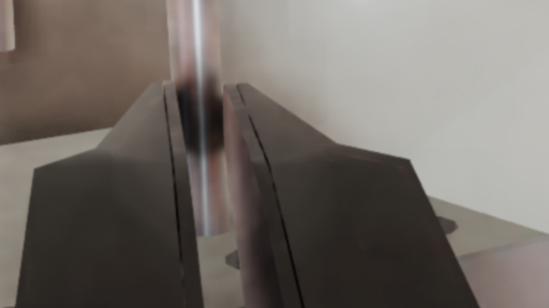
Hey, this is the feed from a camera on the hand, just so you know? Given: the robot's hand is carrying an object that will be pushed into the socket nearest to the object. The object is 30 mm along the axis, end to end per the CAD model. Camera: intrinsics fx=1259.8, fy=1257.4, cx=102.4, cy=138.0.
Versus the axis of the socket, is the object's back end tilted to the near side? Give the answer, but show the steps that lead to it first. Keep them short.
If it were straight, the object would be seen about 73° from end-on
It's seen about 76° from end-on
Its back end leans 76 - 73 = 3° to the far side, so its leading end points to the near side
Answer: No
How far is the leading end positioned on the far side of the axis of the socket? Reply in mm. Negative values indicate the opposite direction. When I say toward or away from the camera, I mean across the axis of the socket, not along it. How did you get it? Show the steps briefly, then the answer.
Leading end at [205, 230], socket at [268, 258]
Gap along the axis ≈ 4.2 mm
Pushed straight in, it lands at [207, 266]
Its miss has a component of 6.2 px to the near side
Scale that way ≈ 2.82 px/mm
Offset = 6.2 / 2.82 = 2.2 mm
Answer: -2.2
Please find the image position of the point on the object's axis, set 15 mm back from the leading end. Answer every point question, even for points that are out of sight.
[197, 96]
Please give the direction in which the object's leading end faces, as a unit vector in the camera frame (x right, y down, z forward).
[0.07, 0.98, 0.17]
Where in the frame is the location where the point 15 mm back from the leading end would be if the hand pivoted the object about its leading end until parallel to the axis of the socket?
[198, 97]
